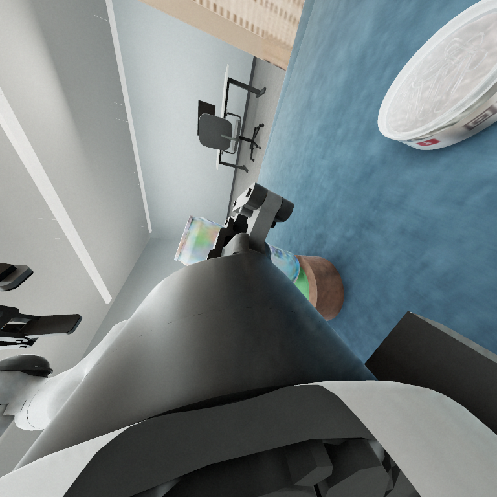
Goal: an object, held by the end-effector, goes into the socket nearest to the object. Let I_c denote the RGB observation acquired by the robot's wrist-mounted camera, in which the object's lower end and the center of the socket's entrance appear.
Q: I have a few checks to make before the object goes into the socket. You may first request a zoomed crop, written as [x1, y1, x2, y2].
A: [170, 190, 390, 410]
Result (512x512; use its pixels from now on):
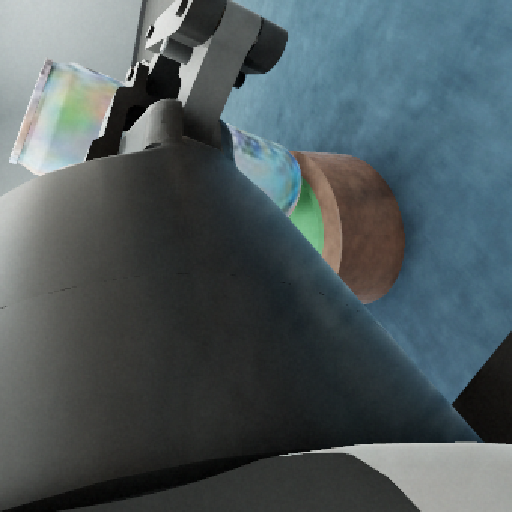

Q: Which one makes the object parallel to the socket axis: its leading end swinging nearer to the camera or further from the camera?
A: Nearer

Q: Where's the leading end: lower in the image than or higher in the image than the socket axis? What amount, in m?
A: Higher, 0.0228 m

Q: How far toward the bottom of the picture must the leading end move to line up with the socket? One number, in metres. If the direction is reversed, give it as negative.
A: 0.0228

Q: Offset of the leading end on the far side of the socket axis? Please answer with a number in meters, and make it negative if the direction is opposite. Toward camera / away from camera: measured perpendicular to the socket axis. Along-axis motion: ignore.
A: 0.0014

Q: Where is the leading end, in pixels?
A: (271, 188)

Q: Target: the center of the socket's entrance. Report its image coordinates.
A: (285, 225)

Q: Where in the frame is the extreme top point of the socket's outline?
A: (283, 176)

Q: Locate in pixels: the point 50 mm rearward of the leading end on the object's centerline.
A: (205, 166)

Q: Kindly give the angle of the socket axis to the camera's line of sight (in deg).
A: 56°

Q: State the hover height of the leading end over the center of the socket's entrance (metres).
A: 0.0083 m

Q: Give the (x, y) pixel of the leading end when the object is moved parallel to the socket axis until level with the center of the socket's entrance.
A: (282, 188)

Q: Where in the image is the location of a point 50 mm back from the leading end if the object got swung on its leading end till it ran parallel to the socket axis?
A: (197, 185)
